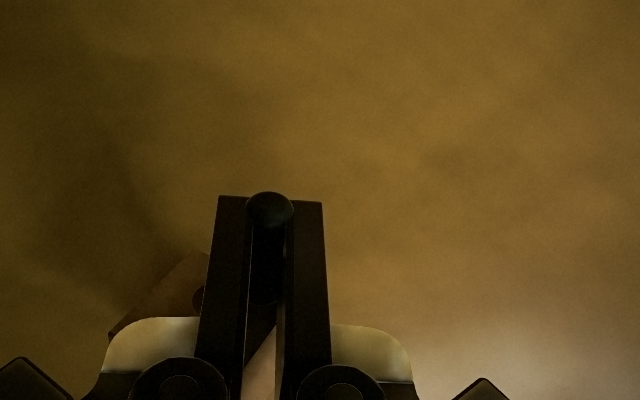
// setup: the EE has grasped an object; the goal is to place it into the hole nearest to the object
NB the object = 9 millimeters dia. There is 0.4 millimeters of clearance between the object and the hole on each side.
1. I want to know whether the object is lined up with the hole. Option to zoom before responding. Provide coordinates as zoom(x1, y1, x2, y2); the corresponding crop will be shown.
zoom(130, 90, 380, 340)
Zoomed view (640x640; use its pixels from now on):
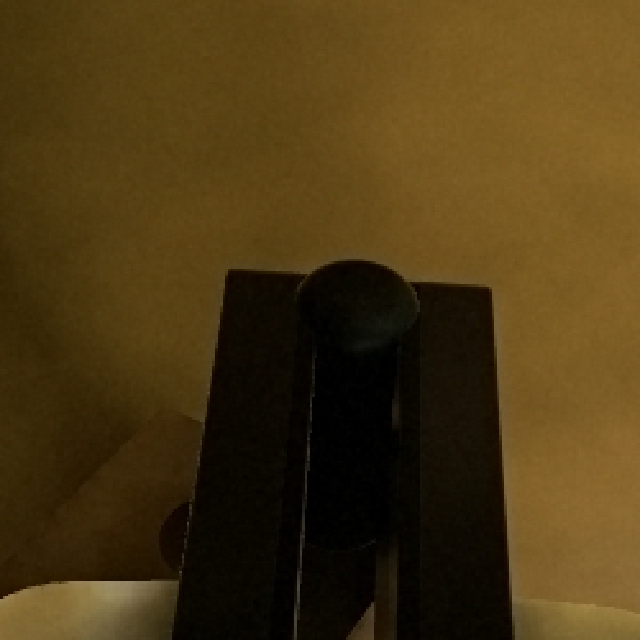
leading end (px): (336, 517)
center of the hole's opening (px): (222, 539)
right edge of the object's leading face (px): (391, 520)
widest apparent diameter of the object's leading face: 110 px
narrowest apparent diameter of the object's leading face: 86 px
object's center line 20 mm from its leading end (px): (354, 337)
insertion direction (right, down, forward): [-0.13, 0.77, 0.62]
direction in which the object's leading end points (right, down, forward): [-0.13, 0.75, 0.65]
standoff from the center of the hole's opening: 1 mm
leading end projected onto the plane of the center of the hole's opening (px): (335, 528)
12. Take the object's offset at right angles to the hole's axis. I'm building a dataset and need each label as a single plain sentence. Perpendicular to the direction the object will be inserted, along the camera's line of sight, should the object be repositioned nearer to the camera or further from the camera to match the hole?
It should be repositioned nearer to the camera.
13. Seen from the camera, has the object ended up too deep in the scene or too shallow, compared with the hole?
Too deep
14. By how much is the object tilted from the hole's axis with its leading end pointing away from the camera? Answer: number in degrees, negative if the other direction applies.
3
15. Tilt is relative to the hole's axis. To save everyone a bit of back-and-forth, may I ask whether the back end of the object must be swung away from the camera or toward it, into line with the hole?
Away
